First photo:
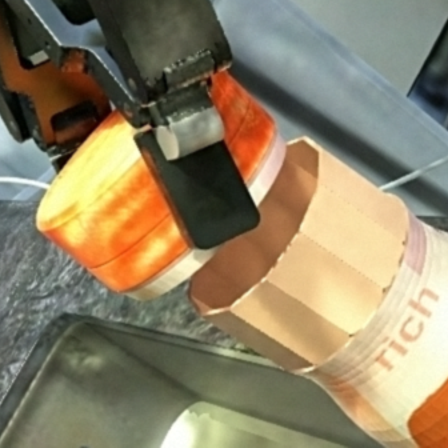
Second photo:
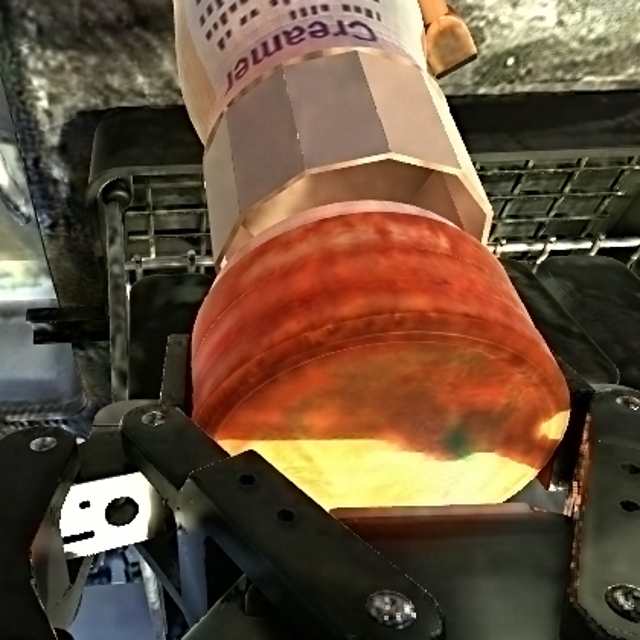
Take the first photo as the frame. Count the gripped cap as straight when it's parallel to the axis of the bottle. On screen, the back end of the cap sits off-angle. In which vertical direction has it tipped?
Up
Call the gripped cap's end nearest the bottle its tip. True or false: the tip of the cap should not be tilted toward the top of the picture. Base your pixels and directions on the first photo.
False
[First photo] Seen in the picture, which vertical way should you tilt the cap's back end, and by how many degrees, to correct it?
Down, 8.9°
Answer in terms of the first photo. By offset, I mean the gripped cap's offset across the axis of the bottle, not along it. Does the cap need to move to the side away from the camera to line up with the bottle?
No
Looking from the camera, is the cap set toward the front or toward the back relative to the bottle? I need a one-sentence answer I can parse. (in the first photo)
It is set toward the back.
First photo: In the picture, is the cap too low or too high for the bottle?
It's too low in the picture.
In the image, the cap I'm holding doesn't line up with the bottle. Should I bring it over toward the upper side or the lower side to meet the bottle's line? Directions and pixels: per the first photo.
upper
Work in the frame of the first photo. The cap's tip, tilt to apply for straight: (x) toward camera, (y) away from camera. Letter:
y
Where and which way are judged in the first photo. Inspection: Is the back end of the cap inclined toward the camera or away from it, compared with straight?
The back end is inclined 5.7° away from the camera.
